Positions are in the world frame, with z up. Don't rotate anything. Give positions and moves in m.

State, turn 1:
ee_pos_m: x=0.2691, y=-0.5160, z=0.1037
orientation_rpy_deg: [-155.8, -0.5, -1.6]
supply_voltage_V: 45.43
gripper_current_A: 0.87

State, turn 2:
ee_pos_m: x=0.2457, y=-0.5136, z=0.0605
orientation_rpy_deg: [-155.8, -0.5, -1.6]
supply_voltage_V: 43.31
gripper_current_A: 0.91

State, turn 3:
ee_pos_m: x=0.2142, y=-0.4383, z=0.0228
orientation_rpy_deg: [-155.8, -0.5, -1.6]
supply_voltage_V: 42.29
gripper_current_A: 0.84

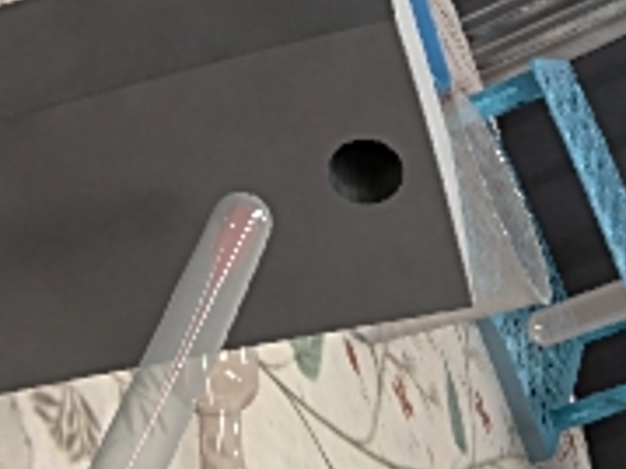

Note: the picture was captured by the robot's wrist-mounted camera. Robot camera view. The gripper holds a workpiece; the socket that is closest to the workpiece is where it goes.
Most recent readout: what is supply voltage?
42.29 V
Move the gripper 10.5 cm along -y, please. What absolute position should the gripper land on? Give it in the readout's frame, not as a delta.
x=0.2142, y=-0.5433, z=0.0228
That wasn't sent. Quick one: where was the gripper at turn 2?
x=0.2457, y=-0.5136, z=0.0605
